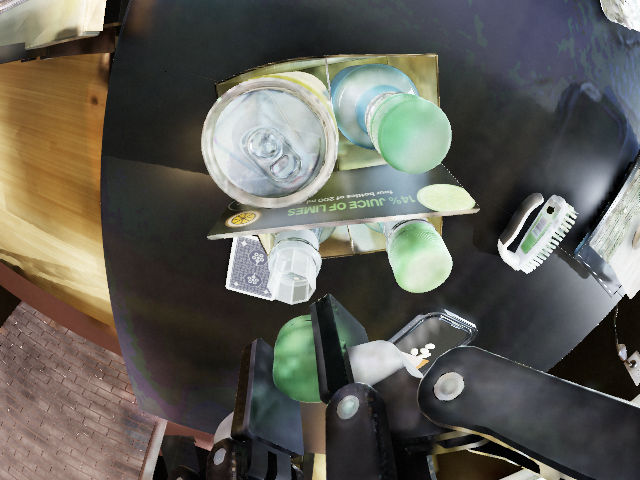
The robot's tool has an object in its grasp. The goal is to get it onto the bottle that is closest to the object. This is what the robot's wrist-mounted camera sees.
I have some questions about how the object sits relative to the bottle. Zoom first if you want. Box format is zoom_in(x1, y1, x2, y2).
zoom_in(190, 220, 370, 400)
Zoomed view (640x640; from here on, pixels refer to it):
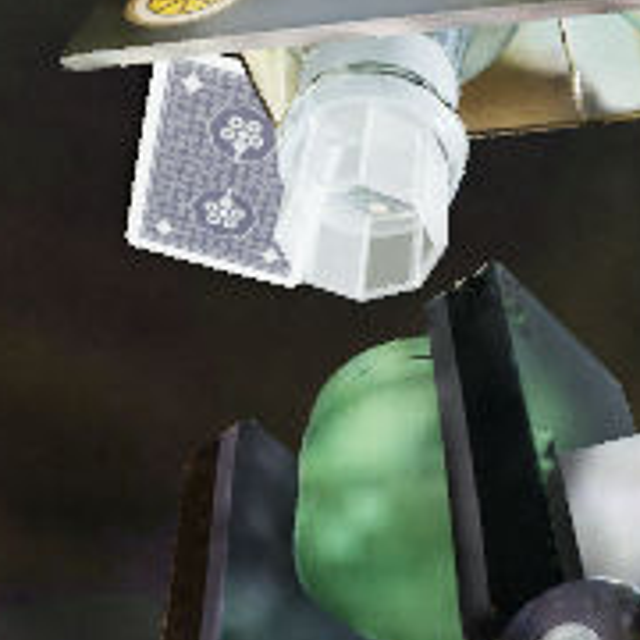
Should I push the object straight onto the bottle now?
No. Swing the object's tail end 14° away from the camera, pivoting on its leading end. Shift the object 9.7 mm left. Then slide it straight on.
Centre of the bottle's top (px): (359, 241)
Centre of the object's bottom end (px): (433, 435)
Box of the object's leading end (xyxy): [309, 334, 557, 521]
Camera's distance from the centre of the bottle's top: 12.4 cm
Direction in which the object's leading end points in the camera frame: [-0.04, -0.34, 0.94]
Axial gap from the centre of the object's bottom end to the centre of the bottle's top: 28.0 mm
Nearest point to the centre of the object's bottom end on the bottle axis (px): (337, 429)
